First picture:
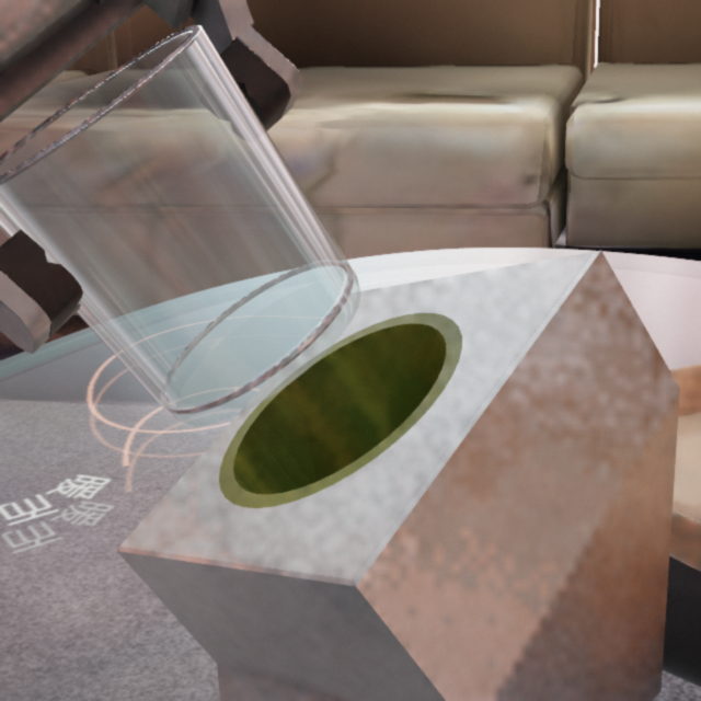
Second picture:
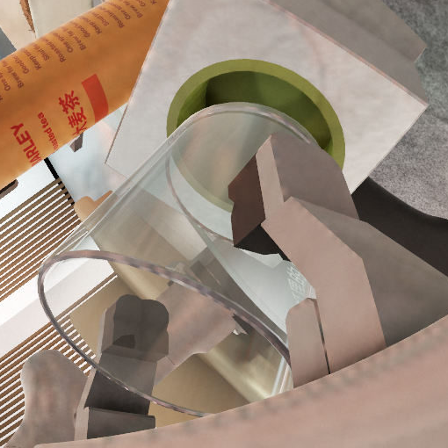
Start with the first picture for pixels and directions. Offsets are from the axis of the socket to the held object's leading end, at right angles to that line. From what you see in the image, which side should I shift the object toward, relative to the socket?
The right
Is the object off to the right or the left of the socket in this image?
The left
